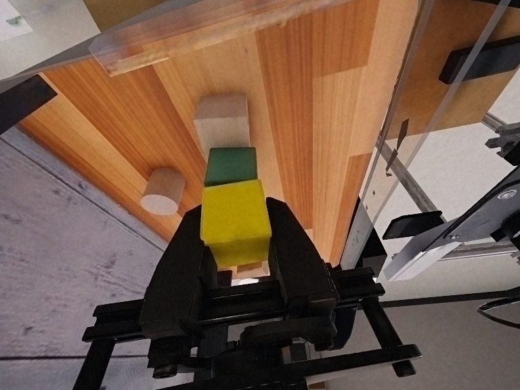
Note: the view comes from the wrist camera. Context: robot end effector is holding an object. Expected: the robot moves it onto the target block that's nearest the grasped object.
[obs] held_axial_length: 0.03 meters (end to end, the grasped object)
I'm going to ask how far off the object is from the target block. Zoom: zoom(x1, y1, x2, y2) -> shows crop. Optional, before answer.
zoom(180, 140, 330, 290)
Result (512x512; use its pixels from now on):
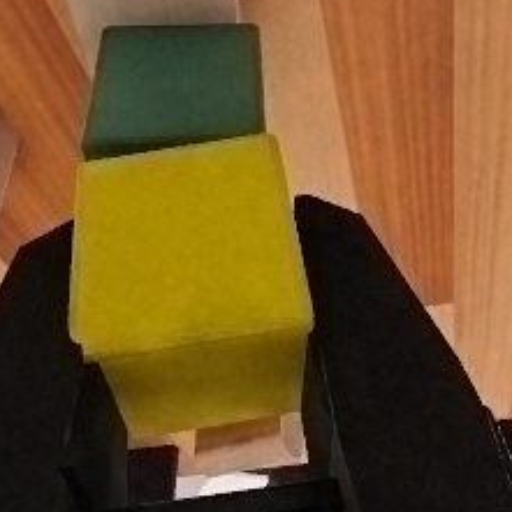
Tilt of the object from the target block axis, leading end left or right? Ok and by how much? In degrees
5° left
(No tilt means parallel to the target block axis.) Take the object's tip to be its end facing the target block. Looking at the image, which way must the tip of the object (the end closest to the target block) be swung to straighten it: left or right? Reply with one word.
right
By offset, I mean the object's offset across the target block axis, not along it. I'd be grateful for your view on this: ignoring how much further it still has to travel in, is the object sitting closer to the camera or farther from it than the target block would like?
closer
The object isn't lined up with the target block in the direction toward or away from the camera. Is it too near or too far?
Too near
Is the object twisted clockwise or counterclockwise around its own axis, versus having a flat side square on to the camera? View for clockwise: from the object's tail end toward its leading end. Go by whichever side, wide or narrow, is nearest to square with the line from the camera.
counterclockwise
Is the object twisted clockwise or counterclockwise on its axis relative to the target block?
counterclockwise
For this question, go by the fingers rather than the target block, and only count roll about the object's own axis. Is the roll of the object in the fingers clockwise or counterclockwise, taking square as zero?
counterclockwise
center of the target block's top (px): (181, 203)
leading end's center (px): (193, 203)
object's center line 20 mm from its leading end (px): (202, 316)
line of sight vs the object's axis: 51°
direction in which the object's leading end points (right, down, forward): [-0.14, -0.76, 0.63]
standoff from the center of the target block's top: 0.32 cm
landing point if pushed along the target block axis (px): (194, 187)
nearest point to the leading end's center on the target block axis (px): (181, 219)
